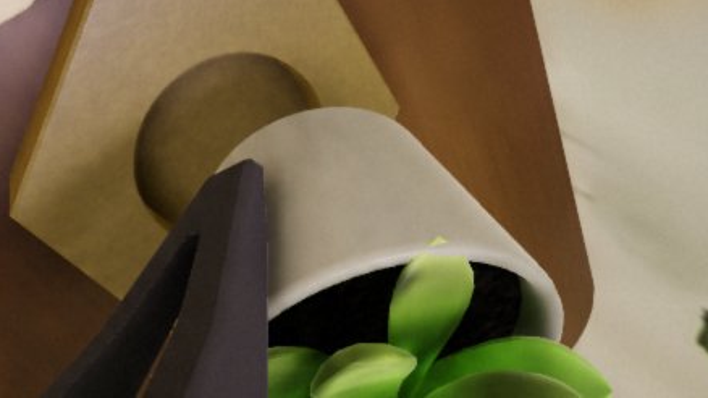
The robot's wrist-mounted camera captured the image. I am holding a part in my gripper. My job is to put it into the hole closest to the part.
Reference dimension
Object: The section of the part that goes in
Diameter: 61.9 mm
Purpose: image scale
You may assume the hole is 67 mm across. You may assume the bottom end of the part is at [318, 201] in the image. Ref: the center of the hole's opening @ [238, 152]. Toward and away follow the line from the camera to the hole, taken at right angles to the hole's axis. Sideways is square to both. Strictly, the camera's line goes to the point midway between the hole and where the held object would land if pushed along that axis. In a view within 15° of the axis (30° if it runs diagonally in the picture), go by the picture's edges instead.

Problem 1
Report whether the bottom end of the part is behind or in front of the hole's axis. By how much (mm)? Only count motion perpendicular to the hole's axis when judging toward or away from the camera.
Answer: 2.3 mm behind
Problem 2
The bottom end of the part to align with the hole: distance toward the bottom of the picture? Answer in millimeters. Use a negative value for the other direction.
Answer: 4.5
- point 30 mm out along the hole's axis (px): [278, 188]
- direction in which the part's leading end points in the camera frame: [-0.22, -0.51, 0.83]
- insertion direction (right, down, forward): [-0.48, -0.26, 0.84]
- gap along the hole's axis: 44.3 mm
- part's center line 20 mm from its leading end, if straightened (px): [362, 237]
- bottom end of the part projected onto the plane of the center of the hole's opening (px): [252, 146]
